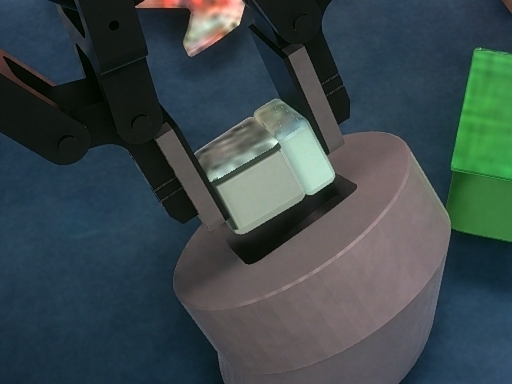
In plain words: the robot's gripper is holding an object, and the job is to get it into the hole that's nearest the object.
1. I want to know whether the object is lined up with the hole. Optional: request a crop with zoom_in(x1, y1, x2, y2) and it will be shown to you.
zoom_in(120, 50, 400, 330)
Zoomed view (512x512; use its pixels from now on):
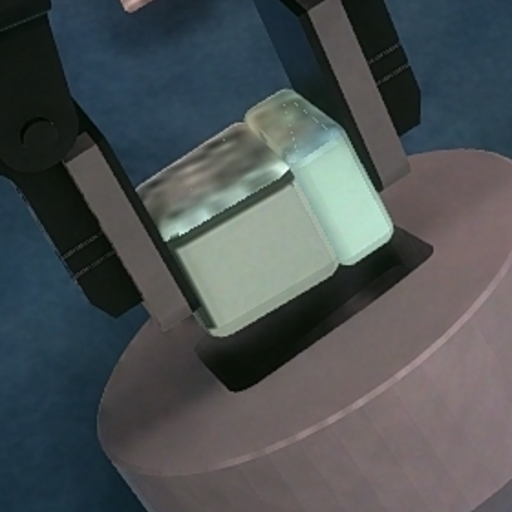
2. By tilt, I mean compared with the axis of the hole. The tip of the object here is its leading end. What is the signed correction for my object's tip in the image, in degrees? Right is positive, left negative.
4°
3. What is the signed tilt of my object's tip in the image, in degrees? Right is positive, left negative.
-4°
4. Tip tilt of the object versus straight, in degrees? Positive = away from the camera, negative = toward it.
+5°
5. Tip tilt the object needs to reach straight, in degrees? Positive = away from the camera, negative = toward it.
-5°
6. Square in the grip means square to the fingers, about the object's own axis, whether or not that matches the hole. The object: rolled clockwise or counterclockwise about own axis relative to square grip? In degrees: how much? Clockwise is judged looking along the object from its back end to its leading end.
Clockwise, 1°
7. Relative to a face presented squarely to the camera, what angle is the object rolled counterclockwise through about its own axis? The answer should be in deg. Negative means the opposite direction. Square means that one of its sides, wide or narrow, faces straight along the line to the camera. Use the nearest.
7
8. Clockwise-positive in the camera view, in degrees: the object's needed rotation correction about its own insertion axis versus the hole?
-4°
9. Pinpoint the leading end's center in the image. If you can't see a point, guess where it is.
(285, 266)
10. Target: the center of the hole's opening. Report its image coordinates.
(306, 300)
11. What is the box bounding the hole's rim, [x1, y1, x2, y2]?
[195, 211, 432, 389]
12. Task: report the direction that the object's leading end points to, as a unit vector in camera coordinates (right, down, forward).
[0.44, 0.78, 0.45]
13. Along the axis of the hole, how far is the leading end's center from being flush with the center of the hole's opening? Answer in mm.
6.8 mm
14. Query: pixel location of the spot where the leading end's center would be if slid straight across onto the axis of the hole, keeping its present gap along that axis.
(284, 267)
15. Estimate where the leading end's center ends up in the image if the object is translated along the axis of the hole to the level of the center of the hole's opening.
(307, 299)
